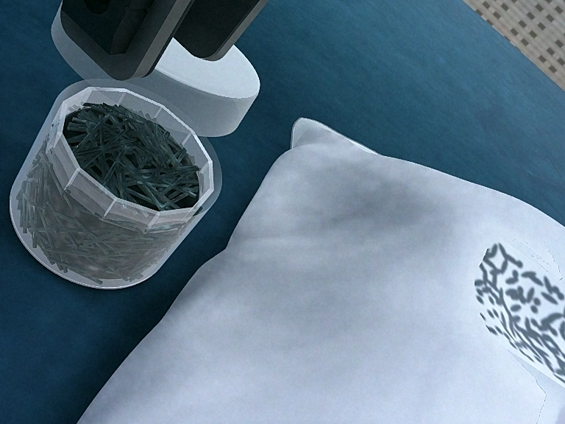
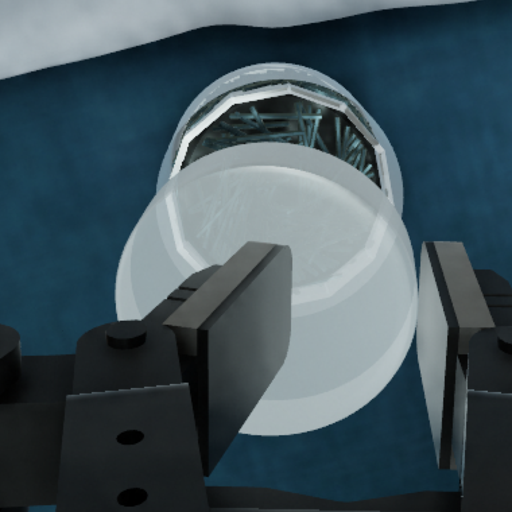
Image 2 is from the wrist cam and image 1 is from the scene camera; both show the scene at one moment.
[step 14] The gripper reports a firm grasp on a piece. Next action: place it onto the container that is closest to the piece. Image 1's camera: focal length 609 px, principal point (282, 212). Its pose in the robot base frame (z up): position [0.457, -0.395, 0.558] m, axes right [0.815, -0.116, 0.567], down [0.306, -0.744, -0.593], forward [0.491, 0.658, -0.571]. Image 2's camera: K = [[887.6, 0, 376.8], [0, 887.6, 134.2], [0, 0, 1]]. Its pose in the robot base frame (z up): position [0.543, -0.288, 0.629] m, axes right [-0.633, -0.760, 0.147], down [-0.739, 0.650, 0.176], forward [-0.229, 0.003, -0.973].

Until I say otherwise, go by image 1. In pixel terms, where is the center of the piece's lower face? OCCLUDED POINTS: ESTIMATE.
(152, 72)
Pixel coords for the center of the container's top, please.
(141, 147)
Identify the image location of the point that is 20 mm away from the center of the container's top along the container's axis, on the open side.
(174, 98)
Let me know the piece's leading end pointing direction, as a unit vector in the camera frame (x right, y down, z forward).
[-0.53, 0.72, 0.45]
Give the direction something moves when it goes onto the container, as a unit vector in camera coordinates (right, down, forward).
[-0.57, 0.59, 0.57]
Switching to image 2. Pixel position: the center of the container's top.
(281, 200)
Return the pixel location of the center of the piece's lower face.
(273, 277)
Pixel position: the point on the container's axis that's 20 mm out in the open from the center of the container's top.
(286, 226)
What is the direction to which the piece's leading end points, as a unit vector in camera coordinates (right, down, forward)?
[-0.02, -0.30, 0.96]
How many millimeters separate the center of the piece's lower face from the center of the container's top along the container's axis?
19.0 mm
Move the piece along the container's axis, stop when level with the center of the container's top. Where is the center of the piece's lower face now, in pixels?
(270, 247)
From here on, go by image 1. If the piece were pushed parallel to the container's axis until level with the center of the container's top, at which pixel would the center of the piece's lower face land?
(122, 120)
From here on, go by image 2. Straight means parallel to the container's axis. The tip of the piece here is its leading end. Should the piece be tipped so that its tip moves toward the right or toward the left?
Its tip should move toward the left.
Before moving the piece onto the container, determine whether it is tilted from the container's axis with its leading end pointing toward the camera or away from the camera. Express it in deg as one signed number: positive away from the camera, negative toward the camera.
-6.2
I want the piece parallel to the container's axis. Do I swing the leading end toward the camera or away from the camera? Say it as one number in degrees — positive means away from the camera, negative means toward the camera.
+6.2
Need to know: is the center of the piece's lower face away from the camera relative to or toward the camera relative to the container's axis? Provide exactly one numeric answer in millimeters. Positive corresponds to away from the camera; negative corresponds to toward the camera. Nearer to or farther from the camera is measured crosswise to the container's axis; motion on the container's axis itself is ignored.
+9.8
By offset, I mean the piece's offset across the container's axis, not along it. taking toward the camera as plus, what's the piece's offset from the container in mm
-9.8 mm
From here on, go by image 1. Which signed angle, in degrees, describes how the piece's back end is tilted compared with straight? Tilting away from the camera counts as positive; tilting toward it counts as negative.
+9.5°
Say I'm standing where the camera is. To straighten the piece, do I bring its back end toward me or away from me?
Toward
